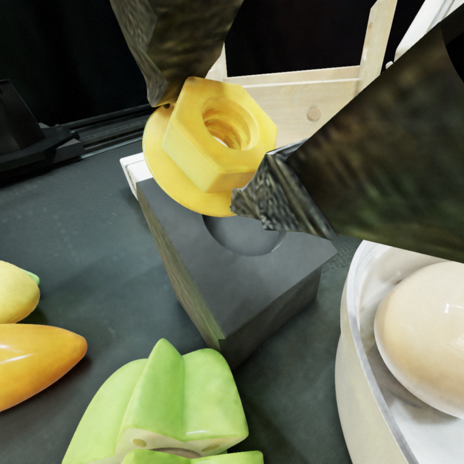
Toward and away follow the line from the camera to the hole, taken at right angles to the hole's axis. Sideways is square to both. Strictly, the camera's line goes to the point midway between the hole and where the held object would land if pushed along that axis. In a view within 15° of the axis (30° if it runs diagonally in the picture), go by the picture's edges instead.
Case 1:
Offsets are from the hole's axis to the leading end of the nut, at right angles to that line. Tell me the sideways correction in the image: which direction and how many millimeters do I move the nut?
Right, 18 mm
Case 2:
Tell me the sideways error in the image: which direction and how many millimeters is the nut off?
Left, 18 mm
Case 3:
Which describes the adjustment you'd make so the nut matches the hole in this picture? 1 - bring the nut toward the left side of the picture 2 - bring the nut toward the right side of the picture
2
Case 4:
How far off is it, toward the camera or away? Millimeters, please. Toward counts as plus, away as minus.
+10 mm
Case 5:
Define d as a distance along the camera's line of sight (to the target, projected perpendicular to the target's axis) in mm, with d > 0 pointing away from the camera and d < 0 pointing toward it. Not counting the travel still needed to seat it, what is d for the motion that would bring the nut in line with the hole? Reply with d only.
10
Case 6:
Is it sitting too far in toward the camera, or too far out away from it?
Too far in toward the camera
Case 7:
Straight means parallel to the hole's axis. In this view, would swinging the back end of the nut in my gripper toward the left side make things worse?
No
